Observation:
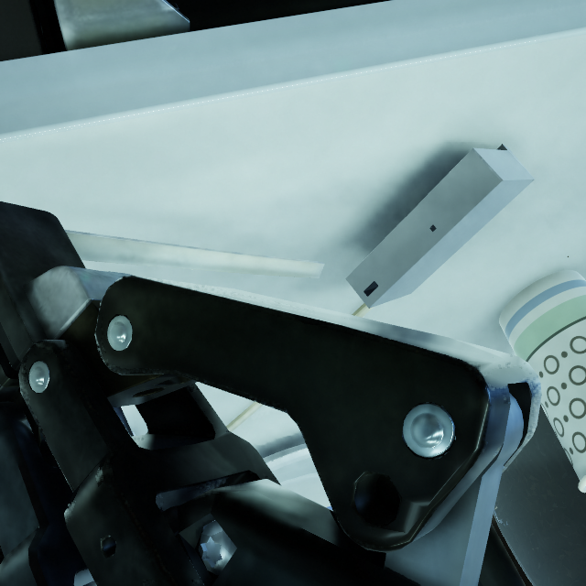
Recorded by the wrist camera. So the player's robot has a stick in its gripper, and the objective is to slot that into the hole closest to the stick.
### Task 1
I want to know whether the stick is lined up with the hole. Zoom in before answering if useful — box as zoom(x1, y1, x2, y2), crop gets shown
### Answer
zoom(260, 200, 390, 330)
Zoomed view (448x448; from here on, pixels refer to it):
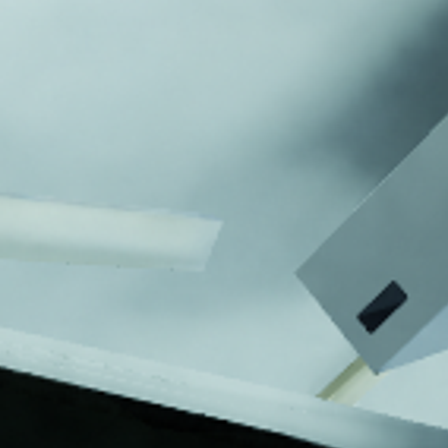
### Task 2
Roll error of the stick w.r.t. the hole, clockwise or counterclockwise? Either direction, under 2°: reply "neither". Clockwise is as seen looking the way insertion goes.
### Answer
Counterclockwise
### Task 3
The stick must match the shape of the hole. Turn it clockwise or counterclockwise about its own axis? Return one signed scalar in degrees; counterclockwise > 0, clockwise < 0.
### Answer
-26.1
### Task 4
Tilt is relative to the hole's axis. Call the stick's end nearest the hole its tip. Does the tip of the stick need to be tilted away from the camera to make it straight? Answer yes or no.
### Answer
no
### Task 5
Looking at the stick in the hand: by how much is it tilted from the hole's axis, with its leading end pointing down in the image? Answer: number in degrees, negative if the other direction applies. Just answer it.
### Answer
8.5
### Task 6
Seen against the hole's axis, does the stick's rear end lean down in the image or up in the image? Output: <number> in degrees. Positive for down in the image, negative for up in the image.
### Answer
-8.5
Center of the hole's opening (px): [382, 307]
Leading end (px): [205, 242]
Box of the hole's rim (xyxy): [355, 279, 409, 335]
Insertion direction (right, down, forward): [0.57, -0.15, 0.81]
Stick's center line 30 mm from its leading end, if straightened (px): [50, 277]
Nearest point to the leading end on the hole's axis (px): [216, 357]
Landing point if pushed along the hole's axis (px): [373, 205]
